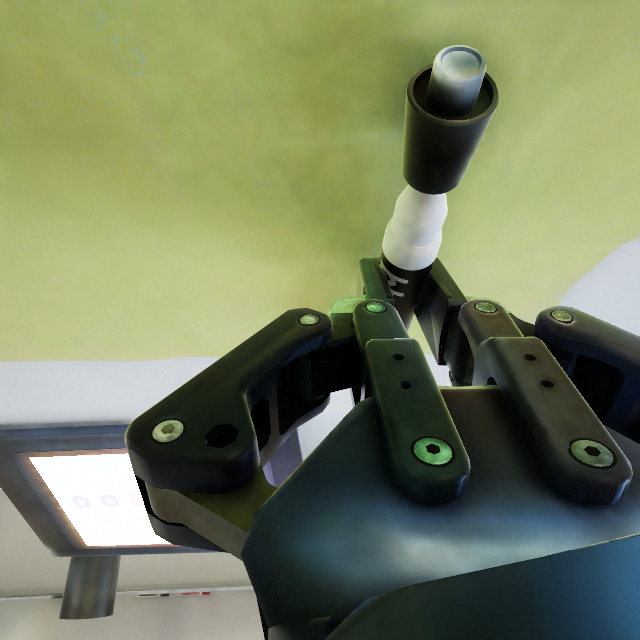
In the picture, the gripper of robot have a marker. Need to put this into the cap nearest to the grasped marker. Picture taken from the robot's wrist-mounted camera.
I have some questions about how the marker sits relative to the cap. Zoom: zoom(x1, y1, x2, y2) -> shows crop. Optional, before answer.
zoom(370, 100, 530, 260)
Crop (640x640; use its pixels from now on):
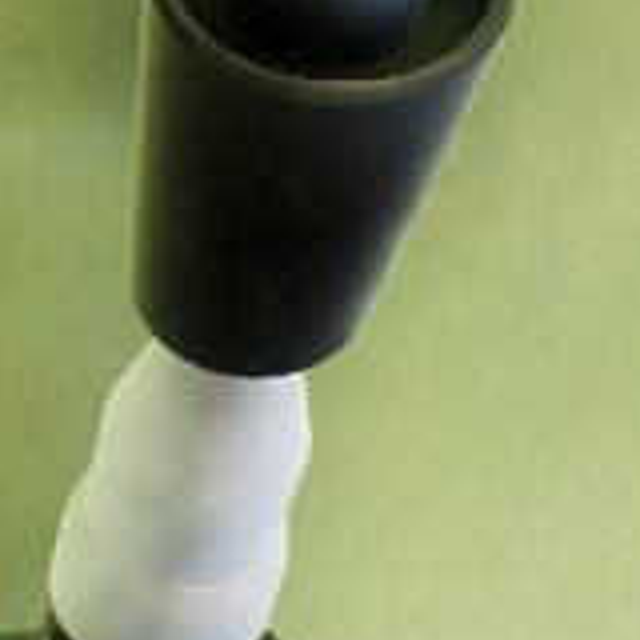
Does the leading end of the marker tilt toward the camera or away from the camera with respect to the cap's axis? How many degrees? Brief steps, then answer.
Leading end at [237, 324]
30 mm back along its center line: [155, 601]
If it were straight, that would be at [169, 583]
The difference has a component of 21.0 px toward the camera
At about 10.59 px/mm, that's 21.0 / 10.59 = 2.0 mm
Its back end leans asin(2.0 / 30) = 4° that way, so its leading end points away from the camera
So: 4° away
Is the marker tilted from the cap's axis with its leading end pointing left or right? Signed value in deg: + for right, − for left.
1
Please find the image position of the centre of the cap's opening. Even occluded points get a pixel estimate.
[249, 282]
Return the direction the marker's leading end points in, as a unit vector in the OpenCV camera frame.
[0.01, -0.47, -0.88]
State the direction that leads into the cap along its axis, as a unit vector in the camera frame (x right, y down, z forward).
[-0.03, -0.42, -0.91]
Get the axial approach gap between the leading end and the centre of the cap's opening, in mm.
3.7
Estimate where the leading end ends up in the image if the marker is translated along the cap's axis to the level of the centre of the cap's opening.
[248, 284]
